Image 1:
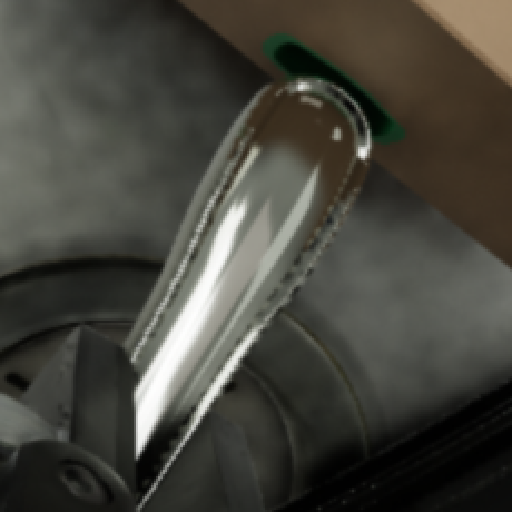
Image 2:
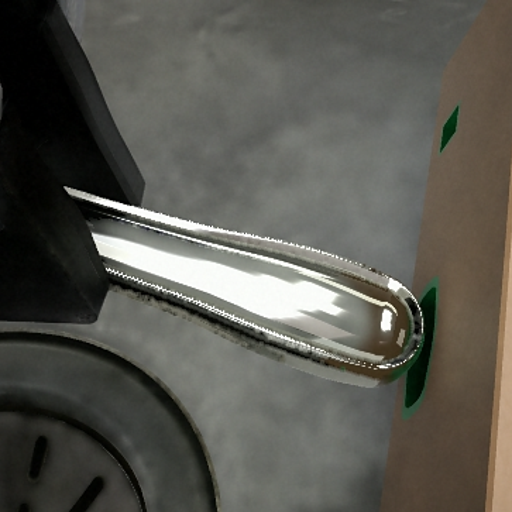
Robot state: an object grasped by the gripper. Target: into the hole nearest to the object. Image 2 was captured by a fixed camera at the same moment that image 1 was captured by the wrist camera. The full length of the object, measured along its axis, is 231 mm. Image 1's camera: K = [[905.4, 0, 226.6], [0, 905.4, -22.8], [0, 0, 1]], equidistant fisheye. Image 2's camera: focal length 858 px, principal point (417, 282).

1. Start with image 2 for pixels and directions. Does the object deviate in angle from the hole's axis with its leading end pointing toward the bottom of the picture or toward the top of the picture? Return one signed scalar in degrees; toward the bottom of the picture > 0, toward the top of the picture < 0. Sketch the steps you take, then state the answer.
Leading end at (419, 343)
30 mm back along its center line: (248, 287)
If it were straight, that would be at (246, 289)
The difference has a component of 2.0 px toward the top of the picture
At about 6.35 px/mm, that's 2.0 / 6.35 = 0.3 mm
Its tail end leans asin(0.3 / 30) = 1° that way, so its leading end points toward the bottom of the picture
=> 1

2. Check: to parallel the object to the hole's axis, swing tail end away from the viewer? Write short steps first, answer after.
If it were straight, the object would be seen about 73° from end-on
It's seen about 70° from end-on
Its tail end leans 73 - 70 = 3° toward the viewer, so its leading end points away from the viewer
=> Yes
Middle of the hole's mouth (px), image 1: (333, 90)
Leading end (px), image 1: (334, 93)
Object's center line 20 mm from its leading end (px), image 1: (273, 199)
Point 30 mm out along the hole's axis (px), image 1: (232, 253)
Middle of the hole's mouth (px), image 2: (420, 345)
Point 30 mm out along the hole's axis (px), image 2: (249, 292)
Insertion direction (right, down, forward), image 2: [0.91, 0.31, 0.27]
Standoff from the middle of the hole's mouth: 0.6 mm
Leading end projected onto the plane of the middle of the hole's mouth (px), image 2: (422, 344)
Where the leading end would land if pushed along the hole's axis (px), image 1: (336, 90)

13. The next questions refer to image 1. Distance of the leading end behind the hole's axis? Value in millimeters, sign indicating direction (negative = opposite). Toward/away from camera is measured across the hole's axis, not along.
-0.6
